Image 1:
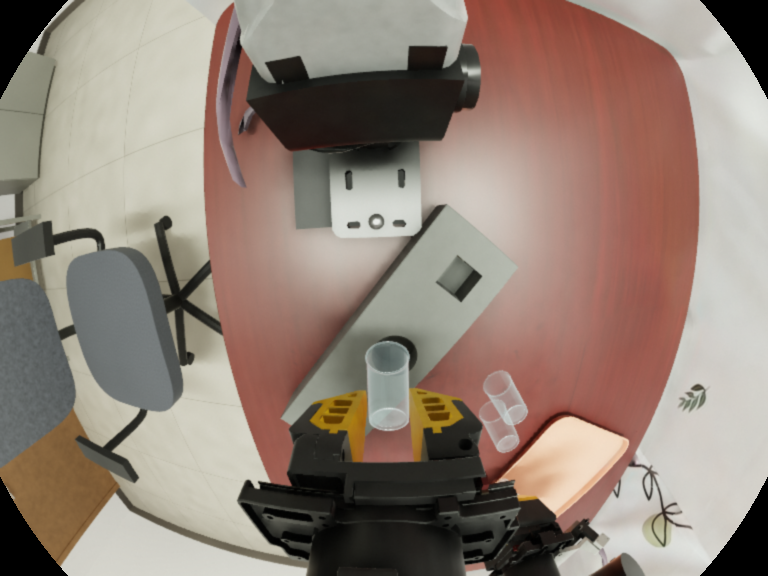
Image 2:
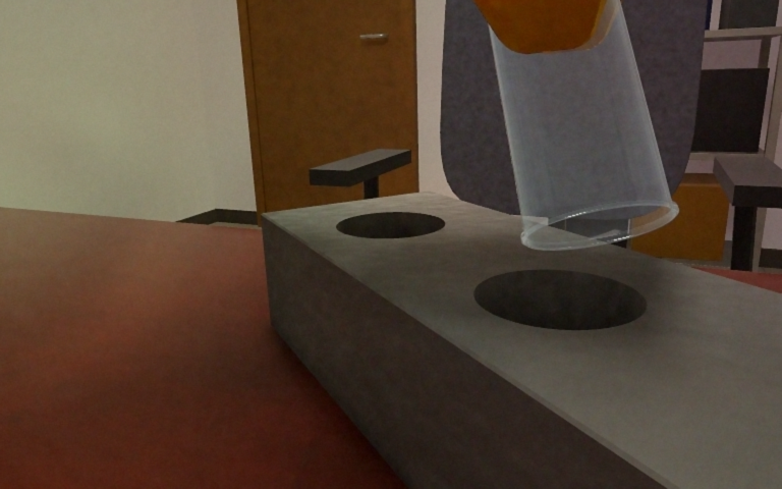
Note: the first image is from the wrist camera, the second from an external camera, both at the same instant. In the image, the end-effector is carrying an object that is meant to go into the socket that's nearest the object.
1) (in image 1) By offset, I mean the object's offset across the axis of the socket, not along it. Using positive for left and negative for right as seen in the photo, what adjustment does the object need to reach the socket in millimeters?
-5 mm
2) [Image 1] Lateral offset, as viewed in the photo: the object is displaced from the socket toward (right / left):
Left
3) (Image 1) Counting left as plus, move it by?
-5 mm
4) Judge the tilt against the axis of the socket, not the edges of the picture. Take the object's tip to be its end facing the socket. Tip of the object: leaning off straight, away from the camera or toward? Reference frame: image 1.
Toward
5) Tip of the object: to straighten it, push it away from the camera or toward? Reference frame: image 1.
Away
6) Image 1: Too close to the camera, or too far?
Too close.
